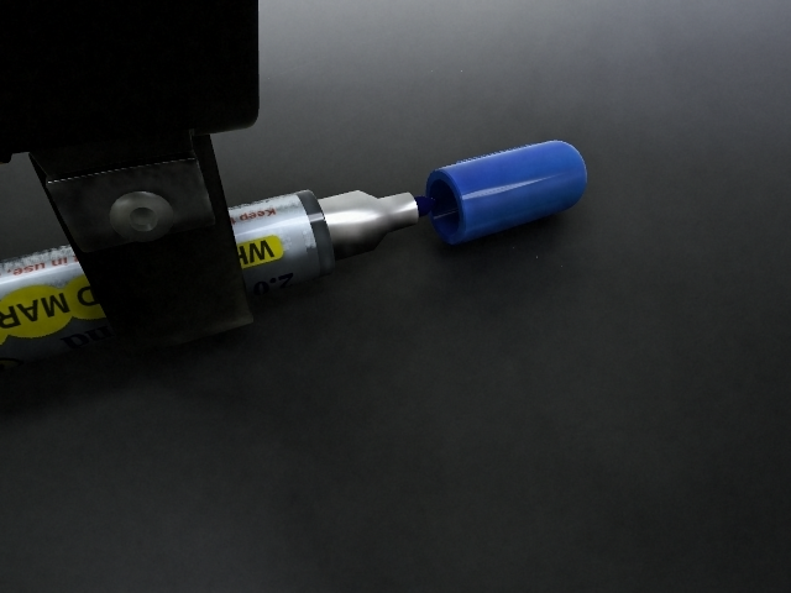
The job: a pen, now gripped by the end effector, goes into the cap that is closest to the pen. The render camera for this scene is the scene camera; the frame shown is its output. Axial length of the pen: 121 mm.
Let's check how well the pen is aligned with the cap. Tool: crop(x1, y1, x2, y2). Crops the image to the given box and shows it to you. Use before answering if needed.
crop(290, 100, 450, 260)
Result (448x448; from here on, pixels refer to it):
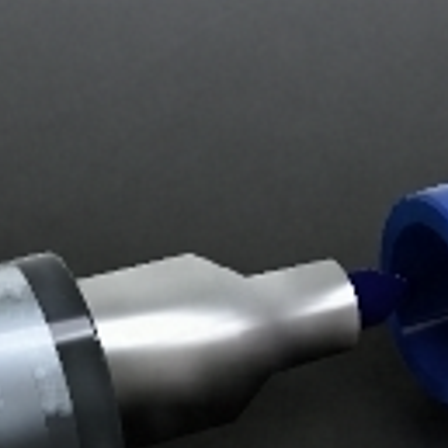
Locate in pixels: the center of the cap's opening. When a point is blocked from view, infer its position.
(430, 303)
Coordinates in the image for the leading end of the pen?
(408, 286)
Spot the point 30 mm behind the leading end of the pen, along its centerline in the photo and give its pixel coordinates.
(47, 381)
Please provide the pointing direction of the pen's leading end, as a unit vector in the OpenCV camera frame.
[0.90, -0.29, 0.32]
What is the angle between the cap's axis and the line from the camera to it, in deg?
62.8°
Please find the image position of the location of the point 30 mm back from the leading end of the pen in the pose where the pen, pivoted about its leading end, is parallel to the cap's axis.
(48, 386)
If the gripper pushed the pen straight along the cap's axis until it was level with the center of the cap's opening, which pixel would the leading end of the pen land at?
(430, 280)
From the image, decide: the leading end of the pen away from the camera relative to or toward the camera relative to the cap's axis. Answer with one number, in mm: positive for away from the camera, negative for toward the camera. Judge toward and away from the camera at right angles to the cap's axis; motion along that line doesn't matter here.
-0.9
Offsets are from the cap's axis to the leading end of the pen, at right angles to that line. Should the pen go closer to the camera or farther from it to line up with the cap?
Farther
